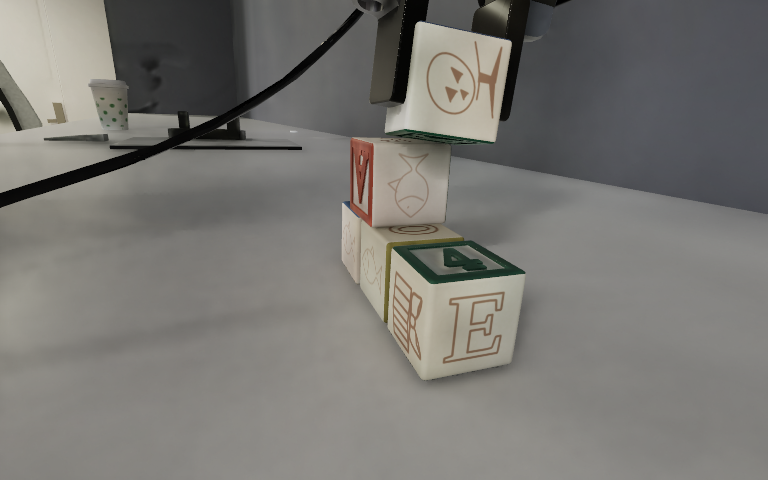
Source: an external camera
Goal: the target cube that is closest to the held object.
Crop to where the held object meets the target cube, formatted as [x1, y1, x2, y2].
[310, 40, 590, 320]
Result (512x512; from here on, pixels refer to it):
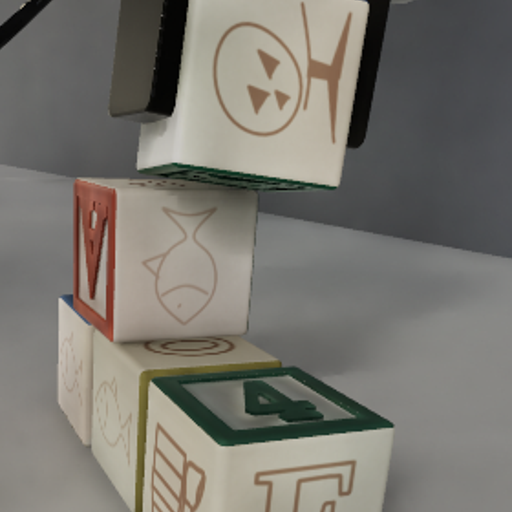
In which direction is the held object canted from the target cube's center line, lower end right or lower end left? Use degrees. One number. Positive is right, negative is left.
-4.1
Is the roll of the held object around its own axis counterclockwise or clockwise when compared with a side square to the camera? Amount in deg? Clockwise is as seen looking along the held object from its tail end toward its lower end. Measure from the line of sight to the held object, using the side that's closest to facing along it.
18.8 degrees counterclockwise
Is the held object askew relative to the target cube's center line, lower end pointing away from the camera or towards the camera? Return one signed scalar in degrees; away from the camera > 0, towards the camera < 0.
-7.3
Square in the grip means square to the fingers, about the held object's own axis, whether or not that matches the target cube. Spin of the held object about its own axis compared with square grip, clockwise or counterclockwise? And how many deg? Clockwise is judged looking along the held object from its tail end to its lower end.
9.1 degrees clockwise
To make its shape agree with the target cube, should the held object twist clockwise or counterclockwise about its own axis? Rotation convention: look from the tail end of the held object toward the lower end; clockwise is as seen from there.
Counterclockwise
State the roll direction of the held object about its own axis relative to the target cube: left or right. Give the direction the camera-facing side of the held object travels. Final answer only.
Left
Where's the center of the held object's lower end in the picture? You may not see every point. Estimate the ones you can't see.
(229, 181)
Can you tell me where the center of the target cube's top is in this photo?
(198, 352)
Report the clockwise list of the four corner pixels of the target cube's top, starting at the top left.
(113, 346), (246, 337), (285, 359), (140, 370)
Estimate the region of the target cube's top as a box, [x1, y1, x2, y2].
[113, 337, 285, 370]
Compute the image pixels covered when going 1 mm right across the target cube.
5.1
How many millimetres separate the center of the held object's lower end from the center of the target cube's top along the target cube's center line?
32.6 mm
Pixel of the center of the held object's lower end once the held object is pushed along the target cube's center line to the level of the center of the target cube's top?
(216, 351)
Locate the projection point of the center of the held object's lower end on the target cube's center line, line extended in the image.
(210, 181)
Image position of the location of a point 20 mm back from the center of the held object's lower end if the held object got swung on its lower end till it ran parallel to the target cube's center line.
(238, 64)
